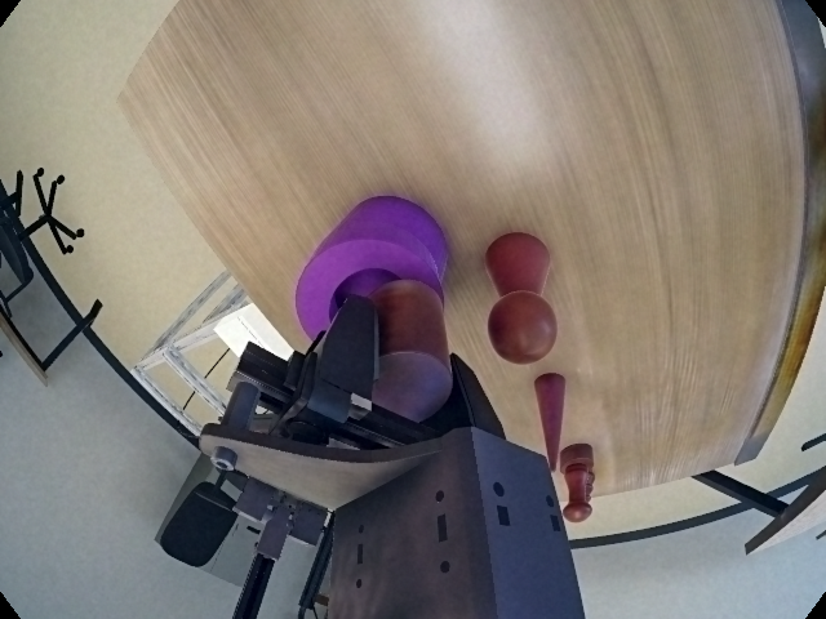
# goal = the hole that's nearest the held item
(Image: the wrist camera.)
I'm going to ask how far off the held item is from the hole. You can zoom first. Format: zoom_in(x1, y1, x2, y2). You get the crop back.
zoom_in(280, 180, 520, 420)
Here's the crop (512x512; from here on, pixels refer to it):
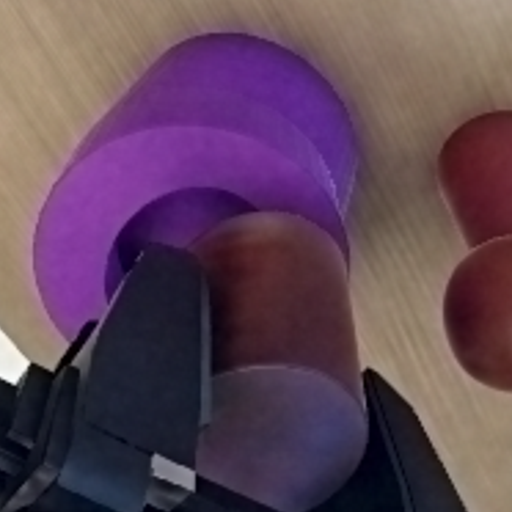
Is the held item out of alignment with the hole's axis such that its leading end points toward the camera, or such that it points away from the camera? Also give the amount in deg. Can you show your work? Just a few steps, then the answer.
If it were straight, the held item would be seen about 33° from end-on
It's seen about 39° from end-on
Its back end leans 39 - 33 = 6° away from the camera, so its leading end points toward the camera
Final answer: 6 deg toward
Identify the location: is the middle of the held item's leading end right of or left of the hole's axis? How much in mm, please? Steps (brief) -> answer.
Leading end at (251, 299), hole at (189, 276)
Gap along the axis ≈ 13.1 mm
Pushed straight in, it lands at (251, 265)
Its miss has a component of 61.6 px right
Scale that way ≈ 4.76 px/mm
Offset = 61.6 / 4.76 = 12.9 mm
Final answer: 12.9 mm right
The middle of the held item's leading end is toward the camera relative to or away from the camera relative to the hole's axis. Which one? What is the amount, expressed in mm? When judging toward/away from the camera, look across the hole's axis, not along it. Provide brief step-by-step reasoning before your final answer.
Leading end at (251, 299), hole at (189, 276)
Gap along the axis ≈ 13.1 mm
Pushed straight in, it lands at (251, 265)
Its miss has a component of 15.5 px toward the camera
Scale that way ≈ 4.09 px/mm
Offset = 15.5 / 4.09 = 3.8 mm
Final answer: 3.8 mm toward
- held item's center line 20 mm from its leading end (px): (250, 371)
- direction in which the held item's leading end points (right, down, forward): [-0.02, -0.60, 0.80]
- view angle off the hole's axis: 32 deg
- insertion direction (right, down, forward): [-0.04, -0.52, 0.86]
